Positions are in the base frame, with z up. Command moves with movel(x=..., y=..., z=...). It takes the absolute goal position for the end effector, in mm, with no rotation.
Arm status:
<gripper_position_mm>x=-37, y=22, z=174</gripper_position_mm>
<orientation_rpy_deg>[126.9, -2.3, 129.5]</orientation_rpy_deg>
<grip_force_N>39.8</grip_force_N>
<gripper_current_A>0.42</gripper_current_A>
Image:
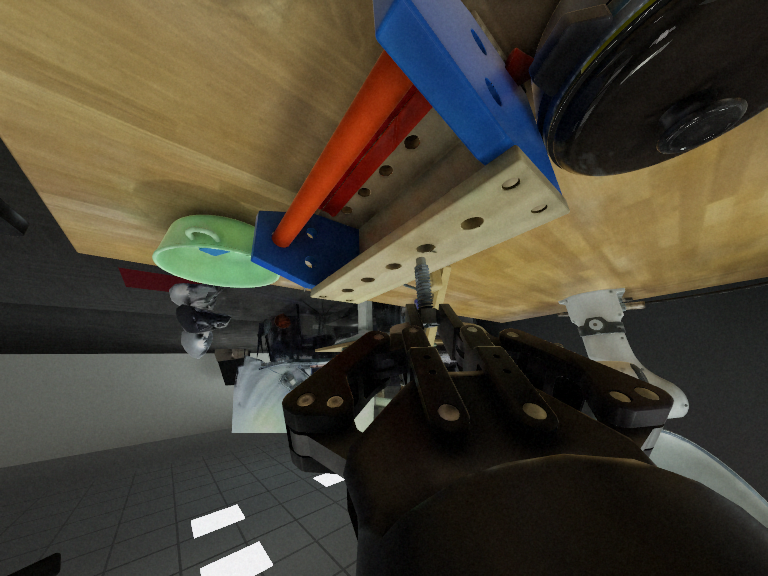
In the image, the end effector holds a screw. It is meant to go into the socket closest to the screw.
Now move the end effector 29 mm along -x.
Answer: movel(x=-66, y=22, z=174)
